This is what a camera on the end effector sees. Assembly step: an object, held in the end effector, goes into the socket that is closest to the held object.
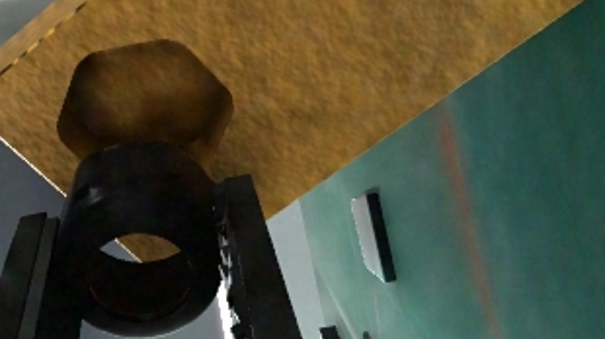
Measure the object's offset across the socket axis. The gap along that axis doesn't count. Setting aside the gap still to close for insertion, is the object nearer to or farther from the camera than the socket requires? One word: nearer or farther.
farther
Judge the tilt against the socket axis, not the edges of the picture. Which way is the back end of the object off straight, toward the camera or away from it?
Toward the camera, by 3.9°.
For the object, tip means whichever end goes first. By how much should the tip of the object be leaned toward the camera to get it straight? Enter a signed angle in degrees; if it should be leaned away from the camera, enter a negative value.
3.9°
